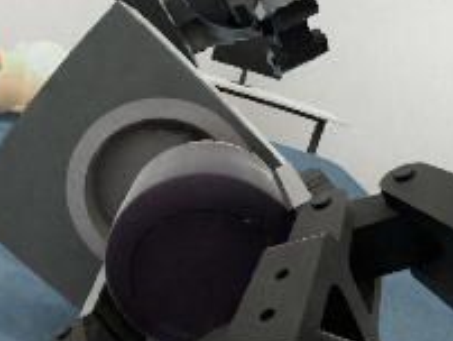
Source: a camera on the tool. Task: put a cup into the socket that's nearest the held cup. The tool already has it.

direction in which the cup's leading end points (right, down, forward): [-0.03, -0.43, 0.90]
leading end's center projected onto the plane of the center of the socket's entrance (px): (208, 209)
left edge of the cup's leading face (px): (129, 203)
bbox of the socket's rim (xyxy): [84, 117, 242, 267]
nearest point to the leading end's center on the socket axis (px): (158, 205)
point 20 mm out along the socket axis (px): (153, 216)
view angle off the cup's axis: 22 degrees

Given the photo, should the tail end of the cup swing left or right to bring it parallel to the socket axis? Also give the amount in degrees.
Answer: 0 degrees
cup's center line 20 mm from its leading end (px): (207, 243)
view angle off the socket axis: 20 degrees
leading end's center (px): (208, 218)

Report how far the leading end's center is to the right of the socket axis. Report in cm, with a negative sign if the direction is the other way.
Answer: 1.86

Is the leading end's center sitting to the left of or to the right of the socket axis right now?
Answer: right
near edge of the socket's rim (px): (176, 118)
